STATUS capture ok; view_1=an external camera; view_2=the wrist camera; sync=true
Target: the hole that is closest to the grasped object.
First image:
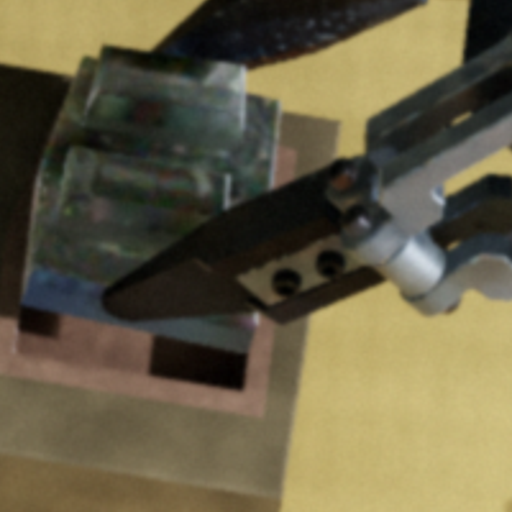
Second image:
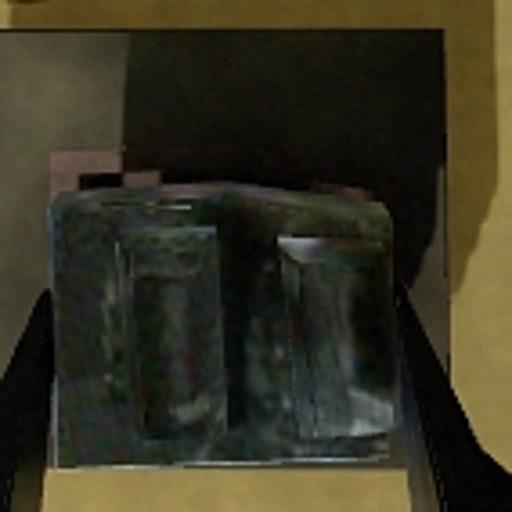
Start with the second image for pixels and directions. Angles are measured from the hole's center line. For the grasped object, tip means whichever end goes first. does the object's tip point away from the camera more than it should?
no
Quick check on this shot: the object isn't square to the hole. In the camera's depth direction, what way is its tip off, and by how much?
Toward the camera, 6°
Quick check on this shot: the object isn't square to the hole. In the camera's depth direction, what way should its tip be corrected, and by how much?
Away from the camera, 6°
